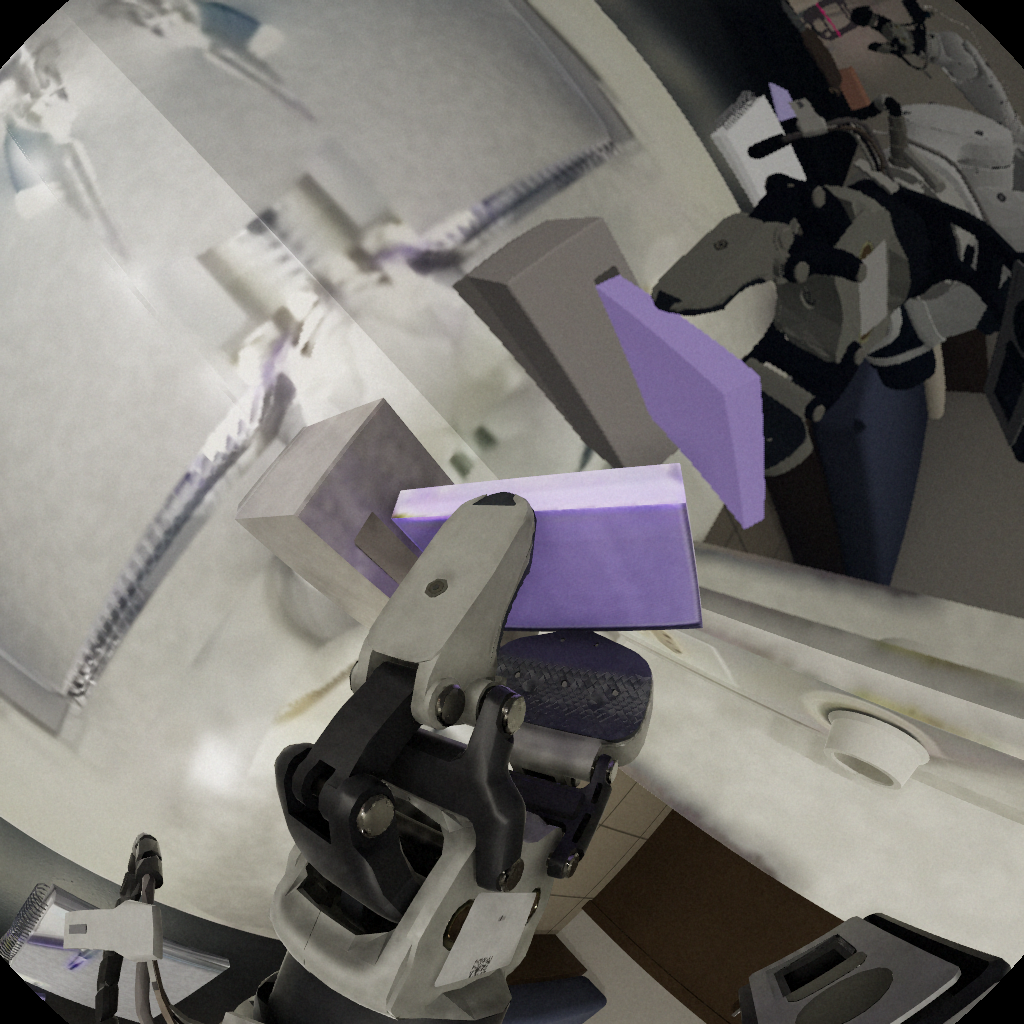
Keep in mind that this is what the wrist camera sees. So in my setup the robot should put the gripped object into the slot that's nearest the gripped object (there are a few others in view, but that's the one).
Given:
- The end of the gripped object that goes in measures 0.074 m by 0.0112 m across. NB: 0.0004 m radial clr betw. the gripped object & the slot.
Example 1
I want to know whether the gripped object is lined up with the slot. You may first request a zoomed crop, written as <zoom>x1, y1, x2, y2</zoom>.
<zoom>250, 310, 730, 790</zoom>
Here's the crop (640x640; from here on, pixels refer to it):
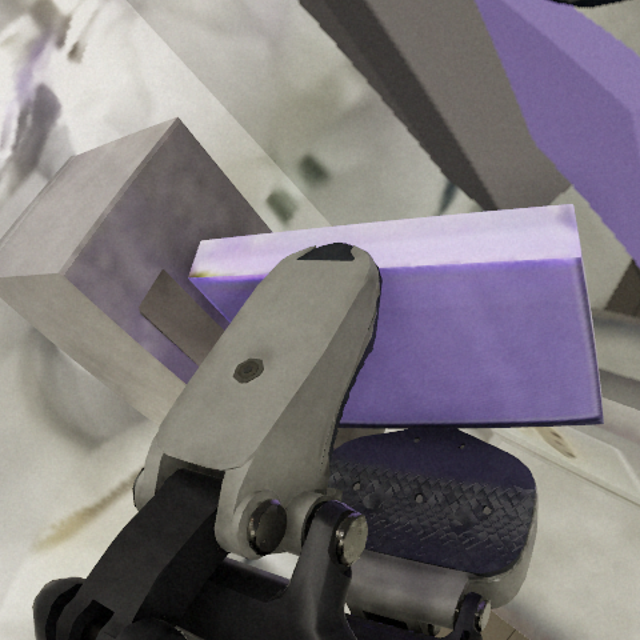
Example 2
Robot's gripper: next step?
Tilt the gripped object's back end 5 deg down in the image and 12 deg closer to the camera, pivoting on its leading end. Twist it 3 deg clockwise, as seen from its back end. Move the gripped object 8.3 mm down in the image and 1.6 mm closer to the camera. Then guide it straight in.
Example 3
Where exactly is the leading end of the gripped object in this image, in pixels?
x=272, y=348
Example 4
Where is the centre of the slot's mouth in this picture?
x=245, y=378
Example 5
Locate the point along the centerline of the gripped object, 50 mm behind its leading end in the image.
x=465, y=341
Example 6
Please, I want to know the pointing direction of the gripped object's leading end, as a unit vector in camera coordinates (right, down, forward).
[-0.90, 0.08, 0.43]
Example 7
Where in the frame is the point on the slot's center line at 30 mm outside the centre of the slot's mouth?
x=334, y=389
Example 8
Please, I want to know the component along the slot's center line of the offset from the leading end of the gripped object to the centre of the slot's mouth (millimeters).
7.3 mm
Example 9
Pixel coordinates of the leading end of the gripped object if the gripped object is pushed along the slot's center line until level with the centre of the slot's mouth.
x=253, y=347
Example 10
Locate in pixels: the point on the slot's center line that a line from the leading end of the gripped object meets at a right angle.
x=265, y=381
